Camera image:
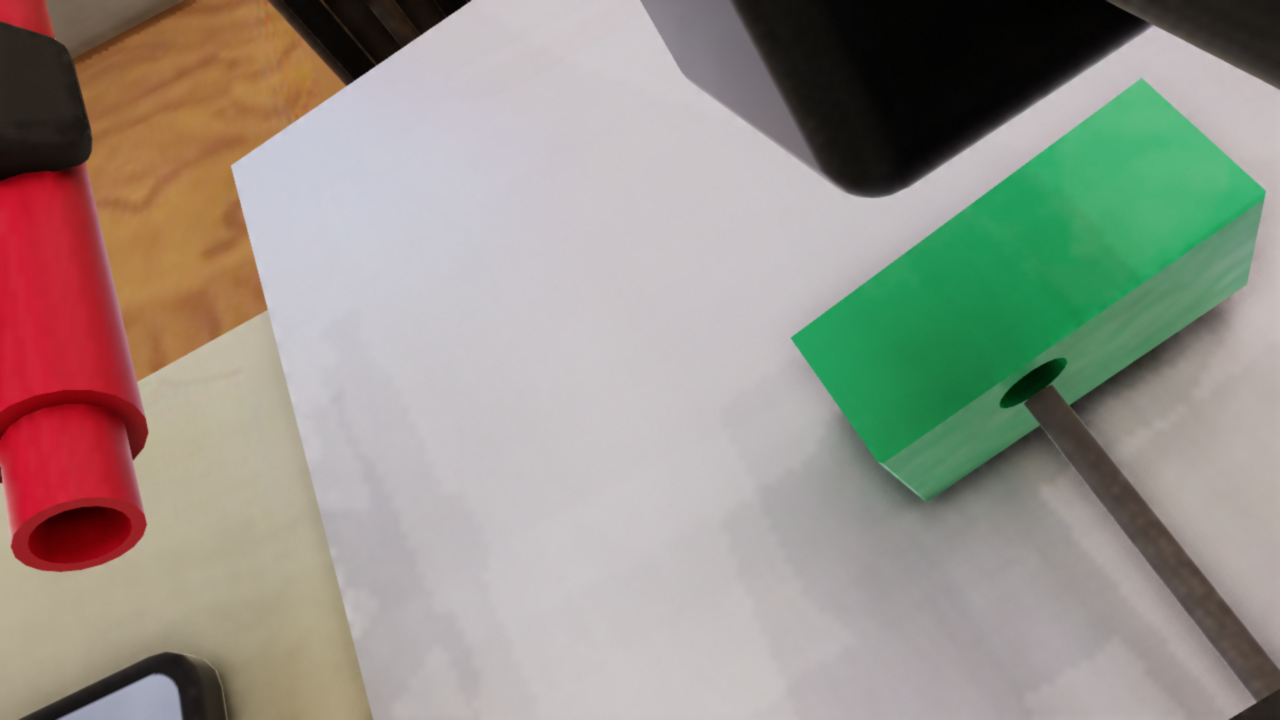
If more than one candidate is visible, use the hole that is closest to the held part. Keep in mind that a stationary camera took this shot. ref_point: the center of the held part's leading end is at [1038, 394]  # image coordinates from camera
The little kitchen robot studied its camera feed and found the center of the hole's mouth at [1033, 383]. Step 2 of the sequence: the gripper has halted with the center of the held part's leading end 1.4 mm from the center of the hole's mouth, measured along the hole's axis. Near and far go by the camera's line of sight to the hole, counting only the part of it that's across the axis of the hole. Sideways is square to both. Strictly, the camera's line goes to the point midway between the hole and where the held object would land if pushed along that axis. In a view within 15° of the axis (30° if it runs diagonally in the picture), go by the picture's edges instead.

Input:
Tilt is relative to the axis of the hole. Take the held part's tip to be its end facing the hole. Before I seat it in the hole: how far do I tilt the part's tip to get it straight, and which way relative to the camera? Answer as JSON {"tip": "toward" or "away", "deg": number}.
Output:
{"tip": "away", "deg": 8}

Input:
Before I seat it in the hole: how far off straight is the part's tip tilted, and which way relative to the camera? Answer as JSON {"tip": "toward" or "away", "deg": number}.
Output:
{"tip": "toward", "deg": 8}

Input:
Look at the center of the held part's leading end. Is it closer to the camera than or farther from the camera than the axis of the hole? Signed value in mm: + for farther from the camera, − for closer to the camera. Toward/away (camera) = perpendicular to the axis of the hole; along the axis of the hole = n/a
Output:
0.6

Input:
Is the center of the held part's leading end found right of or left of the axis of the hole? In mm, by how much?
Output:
left, 0.4 mm
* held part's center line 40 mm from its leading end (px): [1255, 670]
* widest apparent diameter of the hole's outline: 82 px
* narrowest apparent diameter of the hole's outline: 22 px
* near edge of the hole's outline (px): [1026, 374]
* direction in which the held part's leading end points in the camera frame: [-0.50, -0.79, 0.35]
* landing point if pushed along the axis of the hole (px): [1031, 386]
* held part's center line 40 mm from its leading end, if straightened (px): [1265, 669]
